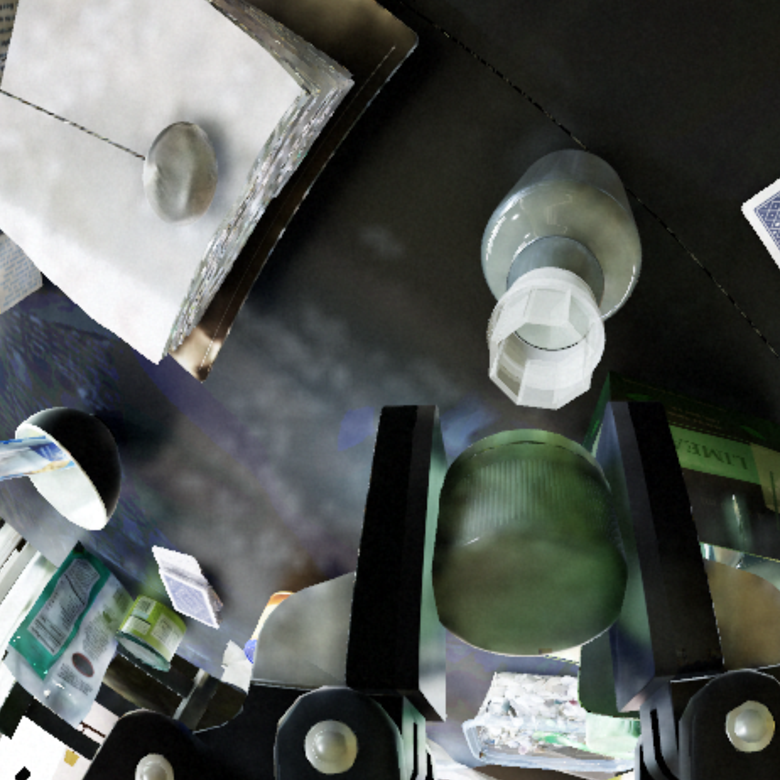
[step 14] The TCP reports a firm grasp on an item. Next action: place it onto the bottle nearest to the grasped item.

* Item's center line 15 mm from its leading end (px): [528, 573]
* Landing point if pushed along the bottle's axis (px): [542, 393]
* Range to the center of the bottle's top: 9.8 cm
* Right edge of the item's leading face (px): [605, 506]
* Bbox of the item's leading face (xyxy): [441, 428, 607, 558]
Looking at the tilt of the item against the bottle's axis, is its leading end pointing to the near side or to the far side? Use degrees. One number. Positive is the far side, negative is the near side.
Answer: +6.1
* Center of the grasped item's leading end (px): [524, 499]
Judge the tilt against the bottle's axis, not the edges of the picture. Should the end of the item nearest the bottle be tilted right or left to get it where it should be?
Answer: right
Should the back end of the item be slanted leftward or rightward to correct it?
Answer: It should be slanted leftward.
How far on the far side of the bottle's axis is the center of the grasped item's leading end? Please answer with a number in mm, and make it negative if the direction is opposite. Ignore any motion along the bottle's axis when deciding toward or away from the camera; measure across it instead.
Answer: +6.3
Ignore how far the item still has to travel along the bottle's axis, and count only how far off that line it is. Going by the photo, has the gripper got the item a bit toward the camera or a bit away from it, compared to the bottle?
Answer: A bit away from the camera, 6.3 mm.
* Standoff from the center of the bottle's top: 29.4 mm
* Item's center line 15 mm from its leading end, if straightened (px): [511, 579]
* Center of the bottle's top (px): [540, 364]
